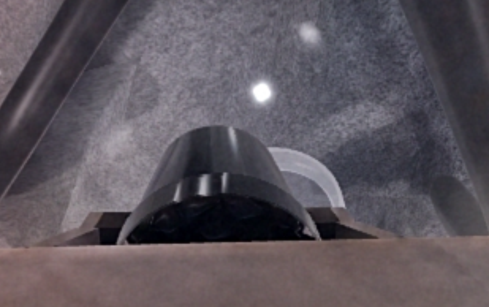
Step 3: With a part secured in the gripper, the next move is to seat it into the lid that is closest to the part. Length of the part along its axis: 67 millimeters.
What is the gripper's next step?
Move the part 21.8 mm right and 29.5 mm away from the camera. Then push it straight in.
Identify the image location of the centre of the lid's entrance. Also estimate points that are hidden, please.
[271, 227]
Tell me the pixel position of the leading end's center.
[217, 180]
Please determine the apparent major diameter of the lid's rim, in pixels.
131 px
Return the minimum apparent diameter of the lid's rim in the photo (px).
106 px
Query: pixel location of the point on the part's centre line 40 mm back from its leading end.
[218, 236]
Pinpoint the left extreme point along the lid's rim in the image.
[206, 233]
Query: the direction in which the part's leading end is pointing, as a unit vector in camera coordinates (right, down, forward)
[-0.05, -0.49, 0.87]
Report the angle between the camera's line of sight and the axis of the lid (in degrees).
36 degrees
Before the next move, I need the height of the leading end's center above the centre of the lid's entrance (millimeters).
4.1 mm
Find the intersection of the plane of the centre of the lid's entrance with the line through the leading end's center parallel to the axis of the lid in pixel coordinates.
[217, 175]
